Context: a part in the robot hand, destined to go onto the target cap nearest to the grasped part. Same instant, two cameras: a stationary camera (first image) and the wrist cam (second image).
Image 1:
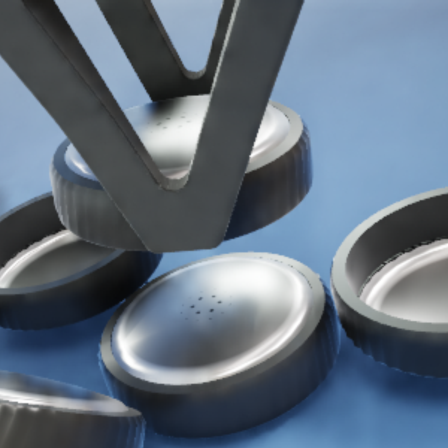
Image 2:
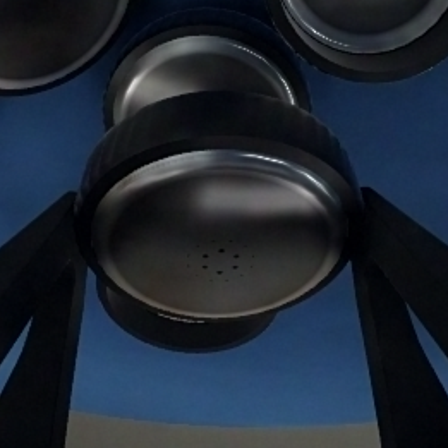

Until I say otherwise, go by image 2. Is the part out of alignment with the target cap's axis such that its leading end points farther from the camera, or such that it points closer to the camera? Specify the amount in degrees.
Closer, 7°
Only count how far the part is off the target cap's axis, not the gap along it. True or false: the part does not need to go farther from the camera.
True
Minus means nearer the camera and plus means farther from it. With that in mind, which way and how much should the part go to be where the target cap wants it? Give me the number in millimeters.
-1.9 mm
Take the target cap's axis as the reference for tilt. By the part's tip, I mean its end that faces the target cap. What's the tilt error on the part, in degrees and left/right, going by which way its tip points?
5° left
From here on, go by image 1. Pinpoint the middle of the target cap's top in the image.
(205, 304)
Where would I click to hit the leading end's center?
(184, 191)
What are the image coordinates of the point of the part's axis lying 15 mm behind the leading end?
(174, 128)
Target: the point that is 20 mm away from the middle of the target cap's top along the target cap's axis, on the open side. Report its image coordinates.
(182, 233)
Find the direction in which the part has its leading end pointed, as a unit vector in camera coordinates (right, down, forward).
[0.15, 0.86, 0.48]
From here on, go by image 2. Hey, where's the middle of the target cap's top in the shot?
(204, 130)
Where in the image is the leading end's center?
(218, 202)
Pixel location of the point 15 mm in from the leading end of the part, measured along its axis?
(220, 256)
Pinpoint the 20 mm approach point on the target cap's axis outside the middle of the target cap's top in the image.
(198, 173)
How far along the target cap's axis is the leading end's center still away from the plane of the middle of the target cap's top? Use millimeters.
27.7 mm
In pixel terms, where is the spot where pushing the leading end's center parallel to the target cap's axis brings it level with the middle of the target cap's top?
(222, 139)
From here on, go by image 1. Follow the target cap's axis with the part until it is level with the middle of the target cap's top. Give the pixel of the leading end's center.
(215, 291)
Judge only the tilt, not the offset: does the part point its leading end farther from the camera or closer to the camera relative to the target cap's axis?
Closer
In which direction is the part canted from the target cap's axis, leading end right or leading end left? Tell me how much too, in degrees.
Left, 8°
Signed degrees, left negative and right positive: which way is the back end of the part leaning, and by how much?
+8°
